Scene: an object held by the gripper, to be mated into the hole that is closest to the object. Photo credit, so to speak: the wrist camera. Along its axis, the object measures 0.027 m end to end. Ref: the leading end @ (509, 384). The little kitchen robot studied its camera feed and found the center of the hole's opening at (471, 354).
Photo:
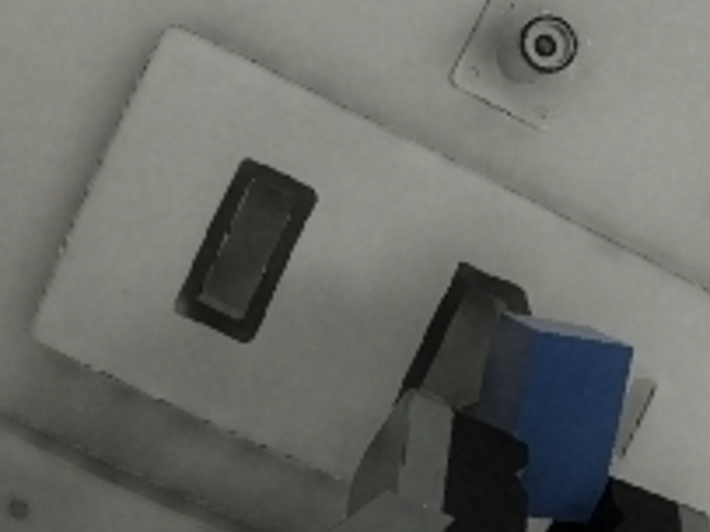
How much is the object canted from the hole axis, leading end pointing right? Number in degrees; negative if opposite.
-0.8

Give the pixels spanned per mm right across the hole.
6.6

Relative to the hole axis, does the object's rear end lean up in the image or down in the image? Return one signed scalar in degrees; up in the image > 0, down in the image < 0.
0.2

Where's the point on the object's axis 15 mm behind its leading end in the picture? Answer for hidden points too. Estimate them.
(539, 408)

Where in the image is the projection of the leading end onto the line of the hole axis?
(487, 367)

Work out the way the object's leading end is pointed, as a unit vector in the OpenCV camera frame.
[-0.25, -0.08, 0.97]

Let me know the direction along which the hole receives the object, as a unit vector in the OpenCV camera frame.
[-0.23, -0.08, 0.97]

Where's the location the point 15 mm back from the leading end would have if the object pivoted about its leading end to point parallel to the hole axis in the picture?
(537, 408)

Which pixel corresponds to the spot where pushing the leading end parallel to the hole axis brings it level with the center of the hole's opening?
(492, 370)

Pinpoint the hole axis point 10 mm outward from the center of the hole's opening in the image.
(485, 366)

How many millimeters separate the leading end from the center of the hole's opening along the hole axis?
Unclear from nearly end-on: about 7 to 23 mm. A look from the side would settle it.

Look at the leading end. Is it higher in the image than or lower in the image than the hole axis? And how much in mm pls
2.6 mm lower
